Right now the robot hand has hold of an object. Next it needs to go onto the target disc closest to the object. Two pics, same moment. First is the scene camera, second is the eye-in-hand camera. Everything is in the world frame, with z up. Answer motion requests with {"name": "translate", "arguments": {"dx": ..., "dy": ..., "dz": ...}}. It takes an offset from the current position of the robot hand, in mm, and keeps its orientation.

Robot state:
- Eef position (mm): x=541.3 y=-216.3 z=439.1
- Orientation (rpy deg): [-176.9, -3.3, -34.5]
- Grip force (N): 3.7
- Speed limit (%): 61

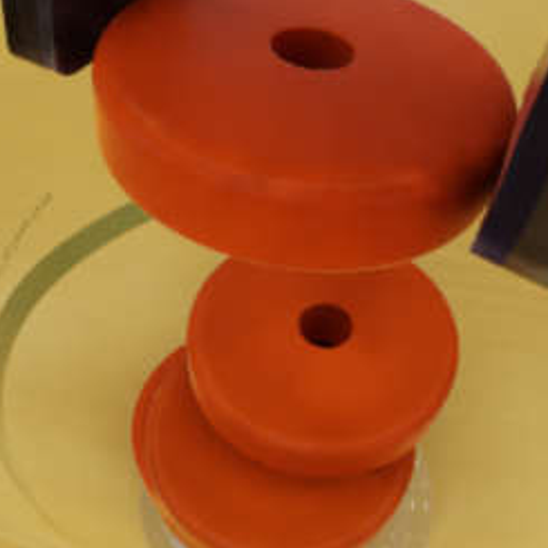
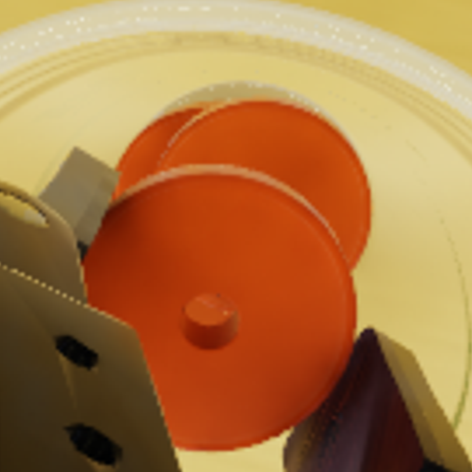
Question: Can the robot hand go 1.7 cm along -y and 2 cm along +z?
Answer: {"name": "translate", "arguments": {"dx": 0.0, "dy": -17.0, "dz": 20.0}}
